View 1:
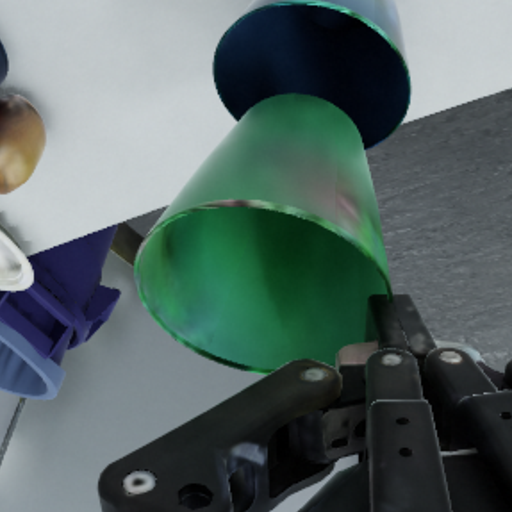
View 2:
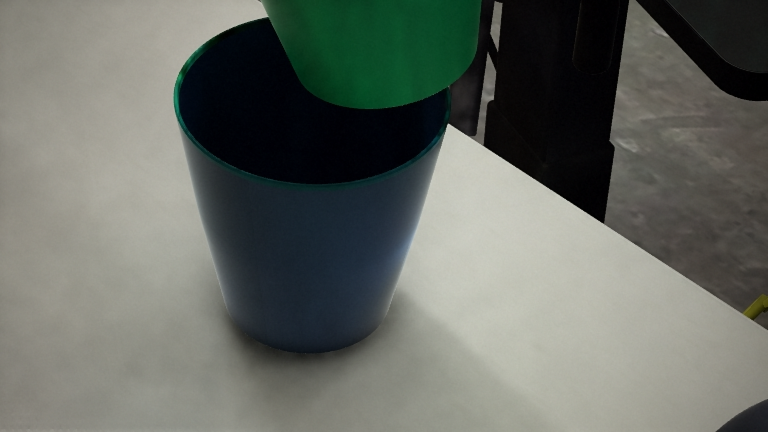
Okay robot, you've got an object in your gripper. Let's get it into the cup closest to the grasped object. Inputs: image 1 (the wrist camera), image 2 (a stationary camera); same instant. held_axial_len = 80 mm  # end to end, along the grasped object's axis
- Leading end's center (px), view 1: [298, 149]
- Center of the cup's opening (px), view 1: [309, 87]
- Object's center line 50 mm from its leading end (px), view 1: [278, 236]
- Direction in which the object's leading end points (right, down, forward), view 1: [0.16, -0.65, 0.74]
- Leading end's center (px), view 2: [386, 52]
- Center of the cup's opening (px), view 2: [312, 95]
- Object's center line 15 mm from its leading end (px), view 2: [378, 8]
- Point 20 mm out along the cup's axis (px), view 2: [314, 39]
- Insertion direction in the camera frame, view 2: [-0.05, 0.74, 0.67]
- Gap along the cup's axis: 15.0 mm
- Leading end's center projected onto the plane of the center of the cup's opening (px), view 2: [383, 93]
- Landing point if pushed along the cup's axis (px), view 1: [305, 124]
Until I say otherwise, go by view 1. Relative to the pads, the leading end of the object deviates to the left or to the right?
Right
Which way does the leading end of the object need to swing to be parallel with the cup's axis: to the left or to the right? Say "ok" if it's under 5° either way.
ok
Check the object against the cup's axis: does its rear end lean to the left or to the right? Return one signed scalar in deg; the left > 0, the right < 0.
-1
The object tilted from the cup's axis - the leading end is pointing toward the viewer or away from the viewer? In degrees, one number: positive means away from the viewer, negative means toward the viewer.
11
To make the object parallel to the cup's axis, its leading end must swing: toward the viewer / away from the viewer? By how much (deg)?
Toward, 11°
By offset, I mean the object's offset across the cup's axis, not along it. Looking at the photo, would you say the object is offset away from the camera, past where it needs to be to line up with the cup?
Yes
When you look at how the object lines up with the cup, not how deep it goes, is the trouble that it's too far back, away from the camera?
Yes
